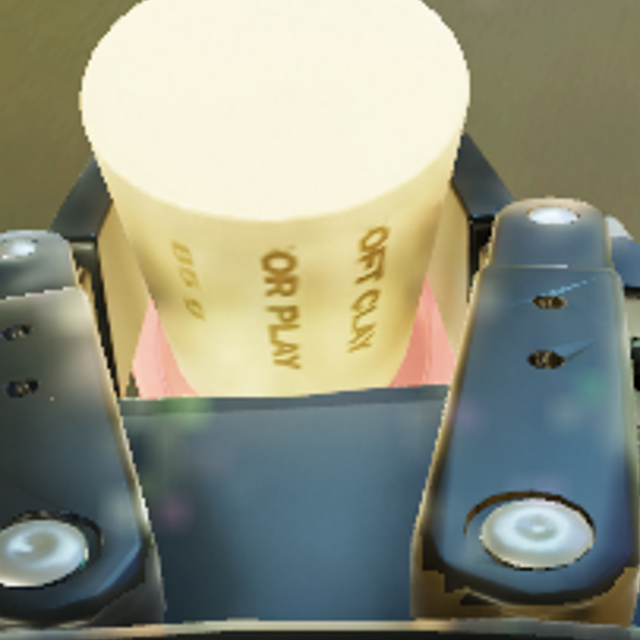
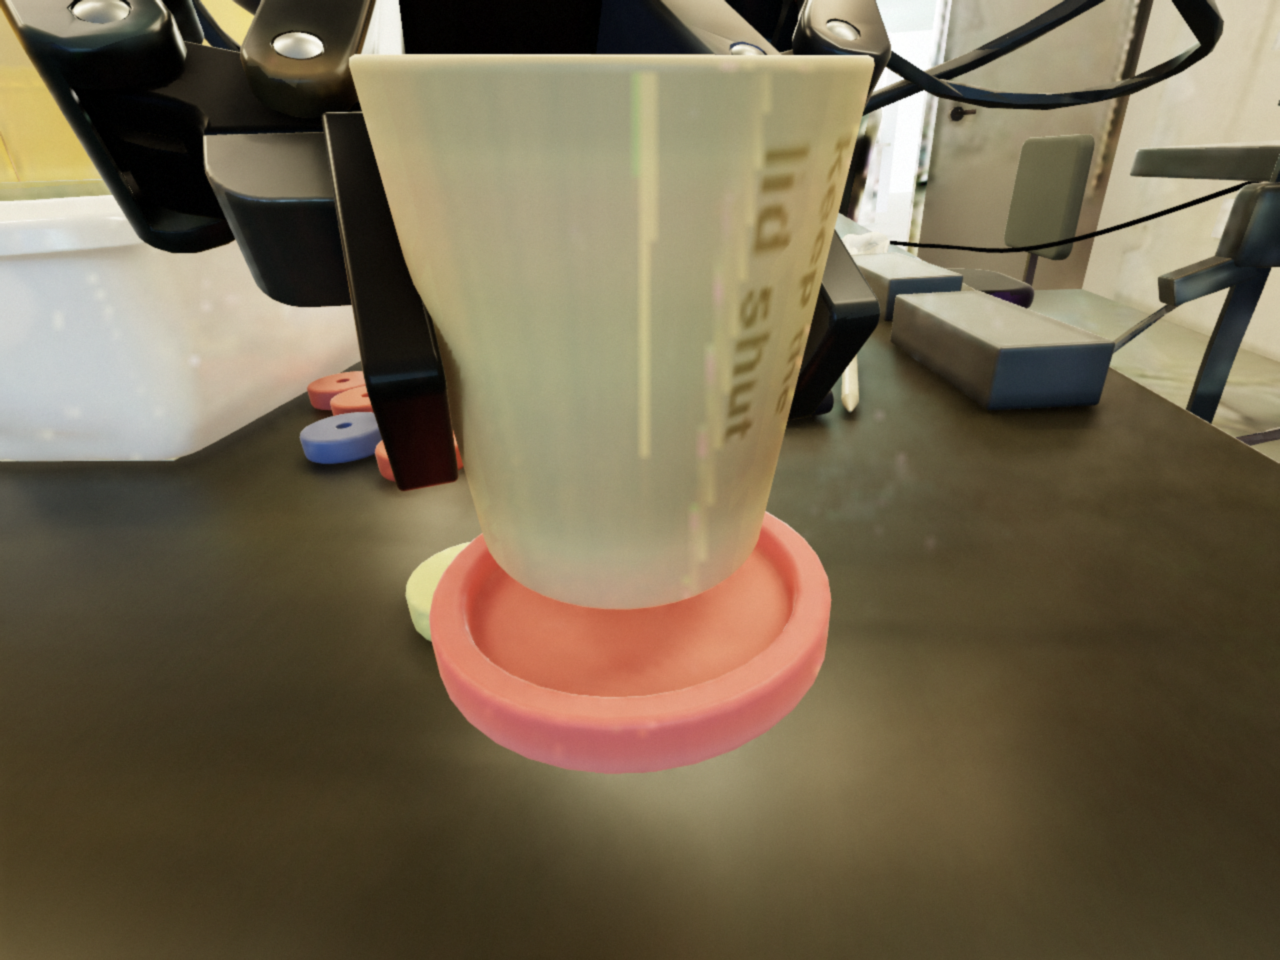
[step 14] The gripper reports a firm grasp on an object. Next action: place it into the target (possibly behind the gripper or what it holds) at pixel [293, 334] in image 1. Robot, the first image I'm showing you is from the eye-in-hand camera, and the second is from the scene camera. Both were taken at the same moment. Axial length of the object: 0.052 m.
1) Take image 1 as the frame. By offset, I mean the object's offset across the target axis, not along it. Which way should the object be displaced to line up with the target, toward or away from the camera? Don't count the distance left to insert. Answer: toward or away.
away
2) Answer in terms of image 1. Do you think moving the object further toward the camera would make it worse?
Yes
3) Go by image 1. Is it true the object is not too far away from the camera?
Yes
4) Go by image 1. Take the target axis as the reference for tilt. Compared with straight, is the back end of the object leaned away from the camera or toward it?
Away from the camera
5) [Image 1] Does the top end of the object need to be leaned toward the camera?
Yes
